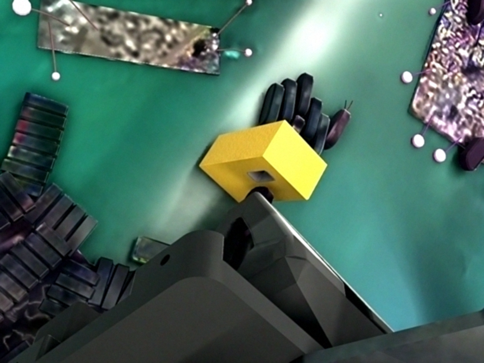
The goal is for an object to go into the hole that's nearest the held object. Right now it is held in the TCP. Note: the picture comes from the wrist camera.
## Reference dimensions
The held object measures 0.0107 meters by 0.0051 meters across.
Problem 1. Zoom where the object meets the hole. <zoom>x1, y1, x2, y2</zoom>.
<zoom>210, 140, 310, 240</zoom>
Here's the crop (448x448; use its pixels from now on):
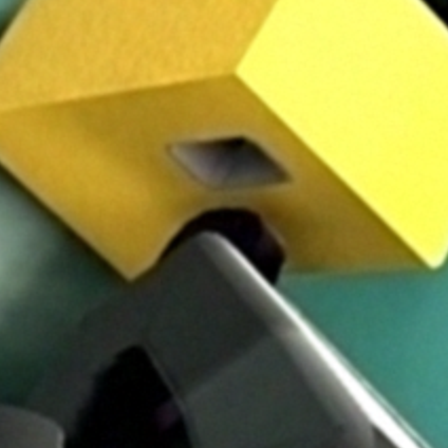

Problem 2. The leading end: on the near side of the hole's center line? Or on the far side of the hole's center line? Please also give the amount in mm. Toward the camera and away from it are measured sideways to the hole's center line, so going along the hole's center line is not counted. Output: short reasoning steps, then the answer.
Leading end at [250, 219], hole at [228, 163]
Gap along the axis ≈ 1.1 mm
Pushed straight in, it lands at [257, 209]
Its miss has a component of 24.9 px to the far side
Scale that way ≈ 5.04 px/mm
Offset = 24.9 / 5.04 = 4.9 mm
Answer: far side, 4.9 mm

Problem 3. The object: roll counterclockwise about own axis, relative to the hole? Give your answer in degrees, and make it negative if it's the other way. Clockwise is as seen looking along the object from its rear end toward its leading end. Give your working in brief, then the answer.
Across its leading end, its midline runs from [233, 200] to [267, 238]
Matched to the hole, that would run from [231, 200] to [270, 239]
So it's rolled about 7° clockwise
Answer: -7

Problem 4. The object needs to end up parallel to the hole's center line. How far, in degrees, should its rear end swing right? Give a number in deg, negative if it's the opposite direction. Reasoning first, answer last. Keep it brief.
Leading end at [250, 219]
10 mm back along its center line: [188, 313]
If it were straight, that would be at [194, 315]
The difference has a component of 5.8 px left
At about 12.17 px/mm, that's 5.8 / 12.17 = 0.5 mm
Its rear end leans asin(0.5 / 10) = 3° that way, so its leading end points right
Answer: 3

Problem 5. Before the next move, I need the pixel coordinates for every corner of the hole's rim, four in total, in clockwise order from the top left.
[164, 146], [248, 136], [293, 180], [209, 189]

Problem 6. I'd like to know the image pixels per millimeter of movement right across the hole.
12.2

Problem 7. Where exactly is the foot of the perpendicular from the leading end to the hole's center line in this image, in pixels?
[222, 173]
